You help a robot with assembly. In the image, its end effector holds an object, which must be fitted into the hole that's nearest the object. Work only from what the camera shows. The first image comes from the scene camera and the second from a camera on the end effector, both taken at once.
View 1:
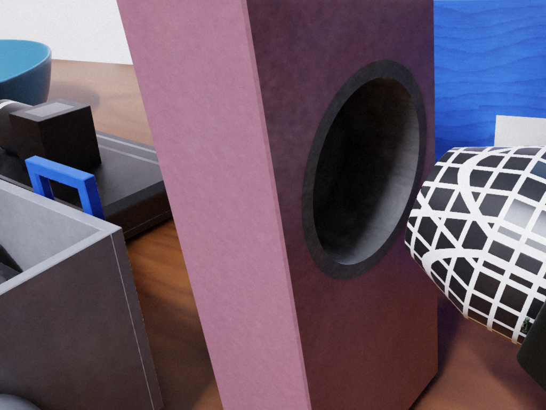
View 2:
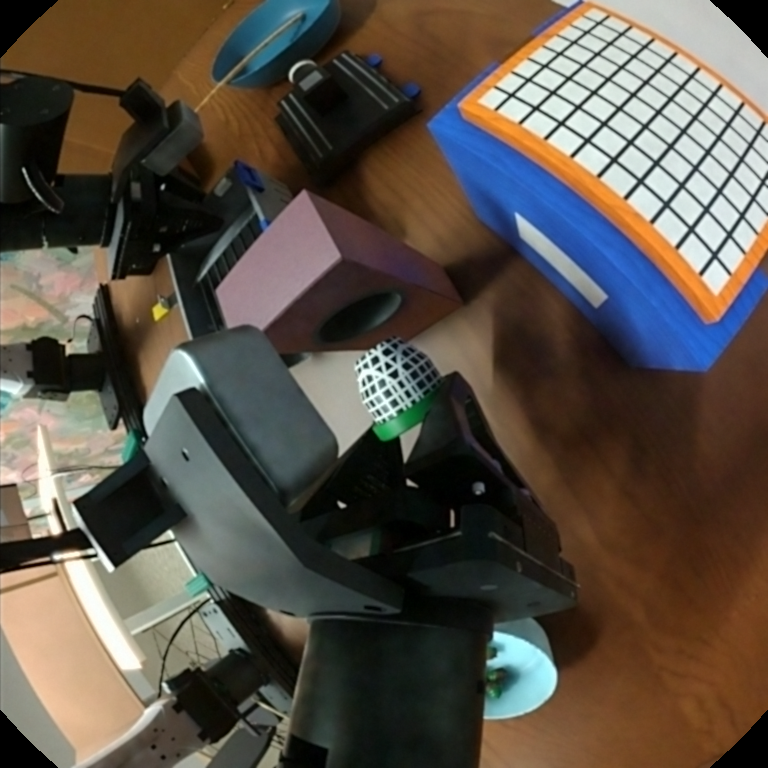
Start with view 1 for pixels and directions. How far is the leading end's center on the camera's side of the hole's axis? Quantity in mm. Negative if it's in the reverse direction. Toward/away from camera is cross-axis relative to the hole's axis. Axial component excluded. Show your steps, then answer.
View 1: leading end at [432, 200], hole at [371, 173]
View 2: leading end at [374, 349], hole at [360, 319]
Let g be the gap along the axis, d the offset away from view 1's camera, and s the offset downward in view 1
s ≈ 2.5 mm
In view 1 it looks 14.2 mm out along the axis: 0.86 g + 0.5 d = 14.2
In view 2 it looks -0.5 mm across the axis (right is positive): 0.99 d - 0.12 s = -0.5
Solving: g = 16.6 mm, d = -0.2 mm
So: 0.2
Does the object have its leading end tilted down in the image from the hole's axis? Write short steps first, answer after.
Leading end at [432, 200]
20 mm back along its center line: [522, 240]
If it were straight, that would be at [524, 224]
The difference has a component of 15.9 px down in the image
At about 5.01 px/mm, that's 15.9 / 5.01 = 3.2 mm
Its tail end leans asin(3.2 / 20) = 9° that way, so its leading end points up in the image
So: No
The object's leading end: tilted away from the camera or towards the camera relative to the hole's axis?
Towards
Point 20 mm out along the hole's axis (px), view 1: [450, 193]
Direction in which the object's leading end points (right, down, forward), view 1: [-0.79, -0.40, 0.46]
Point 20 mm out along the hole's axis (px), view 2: [378, 354]
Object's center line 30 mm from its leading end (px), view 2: [410, 400]
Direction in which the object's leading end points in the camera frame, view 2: [-0.57, -0.82, -0.02]
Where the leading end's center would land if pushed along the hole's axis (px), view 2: [360, 321]
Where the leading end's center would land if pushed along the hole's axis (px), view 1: [368, 183]
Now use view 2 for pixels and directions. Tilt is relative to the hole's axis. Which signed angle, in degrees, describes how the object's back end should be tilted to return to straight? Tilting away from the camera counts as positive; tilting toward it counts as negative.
-10°
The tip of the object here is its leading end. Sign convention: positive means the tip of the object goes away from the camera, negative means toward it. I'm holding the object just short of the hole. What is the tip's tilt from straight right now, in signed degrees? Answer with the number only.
-10
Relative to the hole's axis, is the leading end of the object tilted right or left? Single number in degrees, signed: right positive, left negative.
-8
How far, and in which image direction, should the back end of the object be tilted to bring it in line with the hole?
8° to the left
